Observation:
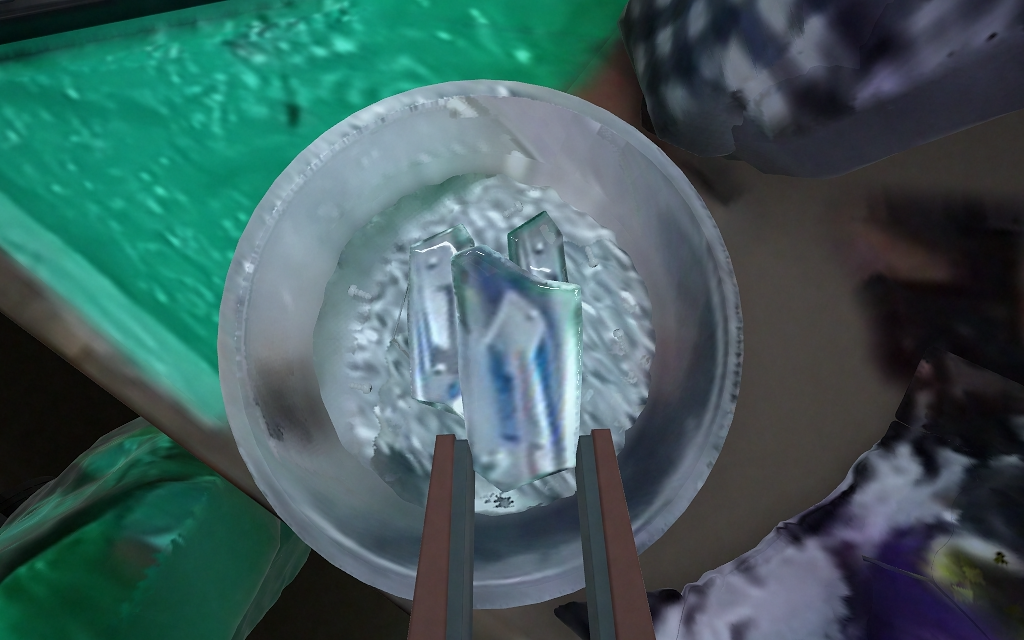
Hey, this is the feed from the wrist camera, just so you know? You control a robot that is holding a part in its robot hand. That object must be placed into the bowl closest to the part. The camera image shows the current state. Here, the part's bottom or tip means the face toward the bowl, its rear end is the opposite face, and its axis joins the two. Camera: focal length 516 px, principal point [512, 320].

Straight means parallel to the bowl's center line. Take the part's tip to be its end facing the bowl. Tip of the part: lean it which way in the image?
Left
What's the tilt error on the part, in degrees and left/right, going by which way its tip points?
4° right
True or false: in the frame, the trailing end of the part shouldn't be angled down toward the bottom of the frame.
True
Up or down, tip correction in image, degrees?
Down 16°
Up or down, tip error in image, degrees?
Up 16°
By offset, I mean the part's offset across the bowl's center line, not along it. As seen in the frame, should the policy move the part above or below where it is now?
Above
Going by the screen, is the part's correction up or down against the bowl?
The correction is up on the screen.
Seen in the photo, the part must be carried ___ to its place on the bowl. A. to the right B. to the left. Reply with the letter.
B
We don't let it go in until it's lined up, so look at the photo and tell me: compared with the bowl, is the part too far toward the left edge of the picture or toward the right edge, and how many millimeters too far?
Toward the right edge, 6.0 mm
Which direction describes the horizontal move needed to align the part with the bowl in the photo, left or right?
Left
